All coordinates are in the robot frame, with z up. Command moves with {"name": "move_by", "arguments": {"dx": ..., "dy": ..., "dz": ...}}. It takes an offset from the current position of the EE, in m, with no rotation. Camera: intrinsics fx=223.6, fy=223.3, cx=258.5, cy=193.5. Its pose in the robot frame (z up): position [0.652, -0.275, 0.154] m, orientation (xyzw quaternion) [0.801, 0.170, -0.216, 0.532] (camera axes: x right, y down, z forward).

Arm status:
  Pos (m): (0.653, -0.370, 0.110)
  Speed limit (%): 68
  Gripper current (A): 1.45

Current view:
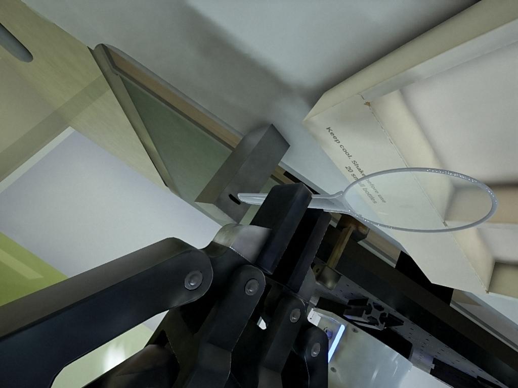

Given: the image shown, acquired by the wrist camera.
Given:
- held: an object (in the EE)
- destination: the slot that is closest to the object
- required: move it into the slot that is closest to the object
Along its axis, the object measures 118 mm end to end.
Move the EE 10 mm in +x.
{"name": "move_by", "arguments": {"dx": 0.010, "dy": 0.000, "dz": 0.000}}

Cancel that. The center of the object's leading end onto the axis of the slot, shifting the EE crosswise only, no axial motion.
{"name": "move_by", "arguments": {"dx": 0.002, "dy": -0.002, "dz": -0.001}}
